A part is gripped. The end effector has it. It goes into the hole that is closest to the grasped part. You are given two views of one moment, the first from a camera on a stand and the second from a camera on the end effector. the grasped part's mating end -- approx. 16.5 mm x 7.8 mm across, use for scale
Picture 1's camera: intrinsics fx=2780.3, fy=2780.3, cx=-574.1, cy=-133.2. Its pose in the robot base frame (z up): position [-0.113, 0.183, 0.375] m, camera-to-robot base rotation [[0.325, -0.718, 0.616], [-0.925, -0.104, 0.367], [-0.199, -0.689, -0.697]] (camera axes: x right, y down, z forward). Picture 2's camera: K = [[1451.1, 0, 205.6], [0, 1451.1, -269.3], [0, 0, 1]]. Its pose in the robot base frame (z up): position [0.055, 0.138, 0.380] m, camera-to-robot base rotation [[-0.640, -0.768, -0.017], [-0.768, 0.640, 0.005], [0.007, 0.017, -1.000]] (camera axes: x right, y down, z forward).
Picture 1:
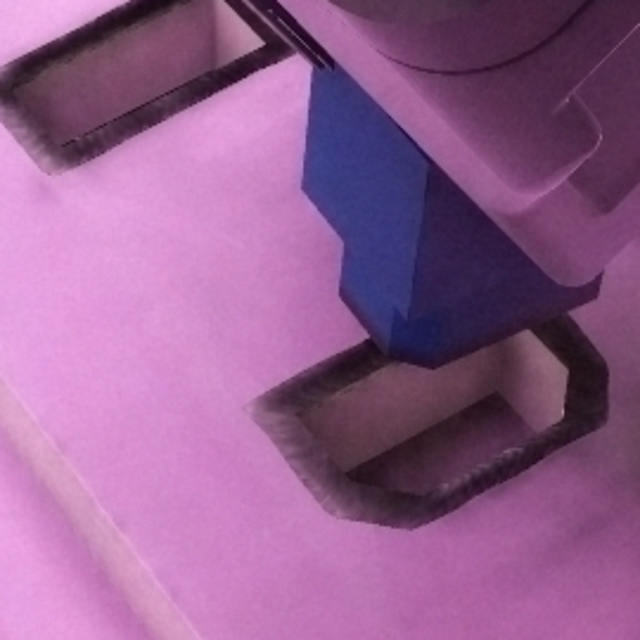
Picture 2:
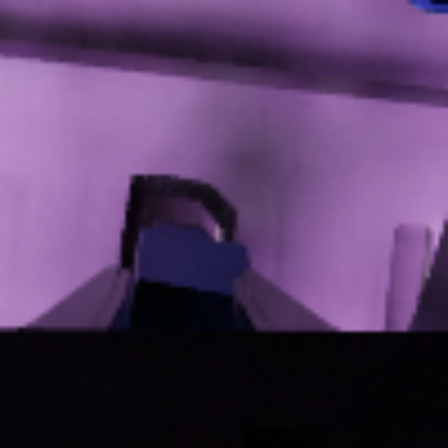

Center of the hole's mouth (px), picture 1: (446, 406)
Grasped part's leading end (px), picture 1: (479, 290)
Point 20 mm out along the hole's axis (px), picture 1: (463, 235)
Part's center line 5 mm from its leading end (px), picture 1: (487, 245)
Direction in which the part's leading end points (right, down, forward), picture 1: [0.16, 0.70, 0.70]
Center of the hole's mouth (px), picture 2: (177, 270)
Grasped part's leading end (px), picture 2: (177, 294)
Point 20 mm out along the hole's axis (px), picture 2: (175, 340)
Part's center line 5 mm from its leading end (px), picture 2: (177, 311)
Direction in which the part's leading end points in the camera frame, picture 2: [-0.02, 0.02, 1.00]
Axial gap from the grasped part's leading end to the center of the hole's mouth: 12.2 mm
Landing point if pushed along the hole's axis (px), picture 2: (178, 255)
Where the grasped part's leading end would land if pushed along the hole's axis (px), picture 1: (468, 391)

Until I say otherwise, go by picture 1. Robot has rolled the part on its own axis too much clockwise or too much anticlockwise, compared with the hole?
clockwise

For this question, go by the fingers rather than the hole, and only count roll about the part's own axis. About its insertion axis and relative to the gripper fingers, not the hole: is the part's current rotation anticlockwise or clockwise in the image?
clockwise

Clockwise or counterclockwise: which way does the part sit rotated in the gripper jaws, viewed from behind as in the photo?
Clockwise

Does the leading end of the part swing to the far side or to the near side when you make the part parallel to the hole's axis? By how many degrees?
1 degree to the far side

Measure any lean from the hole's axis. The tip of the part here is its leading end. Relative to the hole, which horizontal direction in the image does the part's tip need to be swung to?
Right

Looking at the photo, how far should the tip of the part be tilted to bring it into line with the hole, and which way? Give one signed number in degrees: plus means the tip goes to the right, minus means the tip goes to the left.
2°

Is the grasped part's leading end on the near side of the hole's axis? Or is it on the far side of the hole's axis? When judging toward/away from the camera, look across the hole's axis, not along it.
Far side

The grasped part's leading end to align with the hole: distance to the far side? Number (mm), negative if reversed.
-1.5
